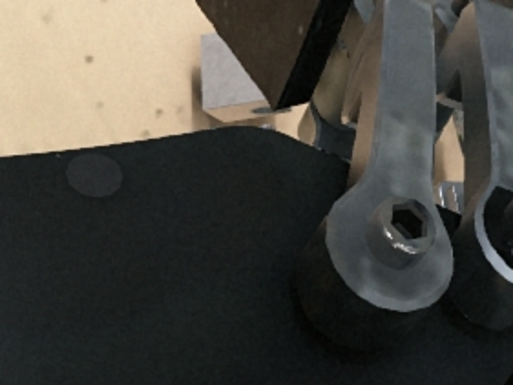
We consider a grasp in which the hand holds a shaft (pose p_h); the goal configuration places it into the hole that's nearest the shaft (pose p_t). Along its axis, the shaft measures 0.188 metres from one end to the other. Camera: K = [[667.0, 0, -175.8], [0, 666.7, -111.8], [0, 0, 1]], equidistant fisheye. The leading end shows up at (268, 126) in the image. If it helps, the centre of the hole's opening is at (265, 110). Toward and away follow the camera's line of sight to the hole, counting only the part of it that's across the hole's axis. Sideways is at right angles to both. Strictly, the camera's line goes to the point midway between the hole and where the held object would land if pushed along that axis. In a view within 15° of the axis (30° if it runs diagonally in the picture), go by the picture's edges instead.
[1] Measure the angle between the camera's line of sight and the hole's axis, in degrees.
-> 78°
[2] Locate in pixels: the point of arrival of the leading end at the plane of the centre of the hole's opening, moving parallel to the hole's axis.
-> (267, 110)
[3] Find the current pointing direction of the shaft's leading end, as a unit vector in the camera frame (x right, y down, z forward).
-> [0.18, -0.85, 0.50]
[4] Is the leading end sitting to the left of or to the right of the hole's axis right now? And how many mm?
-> Right, 1.4 mm
